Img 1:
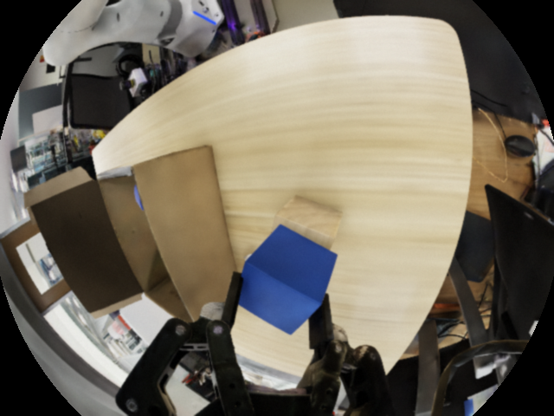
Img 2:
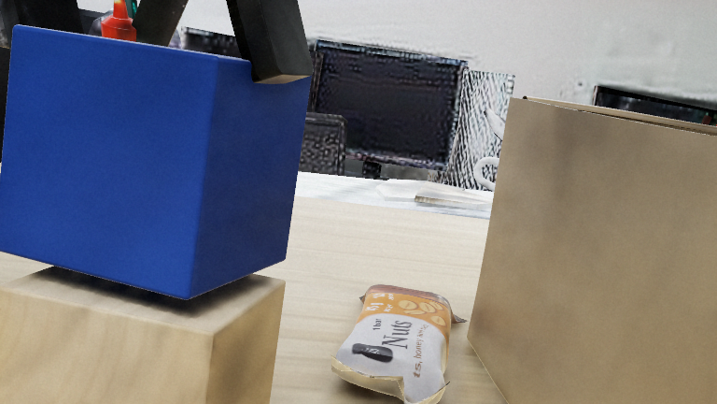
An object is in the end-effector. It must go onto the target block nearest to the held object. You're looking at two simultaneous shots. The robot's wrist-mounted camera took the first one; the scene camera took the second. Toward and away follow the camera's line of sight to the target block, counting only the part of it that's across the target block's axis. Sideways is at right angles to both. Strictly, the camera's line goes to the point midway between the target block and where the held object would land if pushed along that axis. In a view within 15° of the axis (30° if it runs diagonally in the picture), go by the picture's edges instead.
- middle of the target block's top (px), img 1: (296, 251)
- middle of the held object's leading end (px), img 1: (297, 260)
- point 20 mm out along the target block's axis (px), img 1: (287, 265)
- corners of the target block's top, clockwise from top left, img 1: (274, 214), (335, 238), (315, 282), (265, 259)
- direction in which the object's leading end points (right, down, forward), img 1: [0.42, -0.38, 0.83]
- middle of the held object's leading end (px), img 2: (151, 256)
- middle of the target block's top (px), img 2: (155, 282)
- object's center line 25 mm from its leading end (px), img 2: (162, 156)
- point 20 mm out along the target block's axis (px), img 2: (164, 200)
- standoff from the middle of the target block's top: 4.5 mm
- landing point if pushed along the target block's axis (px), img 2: (149, 274)
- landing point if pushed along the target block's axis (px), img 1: (299, 257)
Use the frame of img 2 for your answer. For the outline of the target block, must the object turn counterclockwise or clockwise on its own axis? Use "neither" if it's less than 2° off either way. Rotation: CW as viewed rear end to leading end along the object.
counterclockwise
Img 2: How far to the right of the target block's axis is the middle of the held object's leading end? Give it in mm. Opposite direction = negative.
-1.6
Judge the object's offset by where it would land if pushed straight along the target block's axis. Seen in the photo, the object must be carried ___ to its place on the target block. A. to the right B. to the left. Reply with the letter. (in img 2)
A
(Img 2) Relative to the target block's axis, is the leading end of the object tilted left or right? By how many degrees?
0°
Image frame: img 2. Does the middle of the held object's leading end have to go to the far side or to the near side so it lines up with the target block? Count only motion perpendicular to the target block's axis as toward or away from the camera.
near side
